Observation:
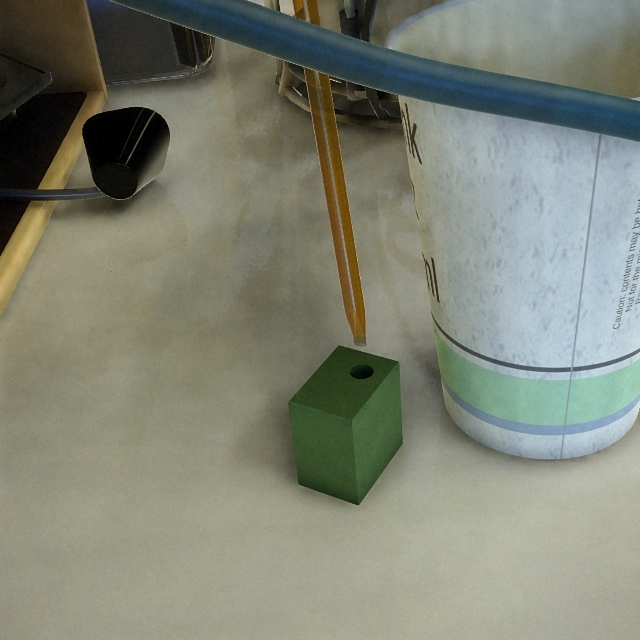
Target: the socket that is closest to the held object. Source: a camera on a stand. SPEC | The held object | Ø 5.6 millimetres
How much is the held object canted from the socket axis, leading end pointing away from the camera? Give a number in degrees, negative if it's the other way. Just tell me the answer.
-7
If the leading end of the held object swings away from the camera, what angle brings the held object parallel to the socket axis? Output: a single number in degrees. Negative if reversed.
7
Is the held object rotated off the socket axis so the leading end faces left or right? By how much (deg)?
right, 5 deg
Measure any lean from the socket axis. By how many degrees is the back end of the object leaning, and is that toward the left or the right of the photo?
5°, toward the left.
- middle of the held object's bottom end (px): (360, 344)
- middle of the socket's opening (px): (361, 371)
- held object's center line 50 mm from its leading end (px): (332, 172)
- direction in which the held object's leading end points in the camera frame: [0.16, 0.87, 0.46]
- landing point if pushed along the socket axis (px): (362, 373)
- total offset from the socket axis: 1 mm
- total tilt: 8 deg
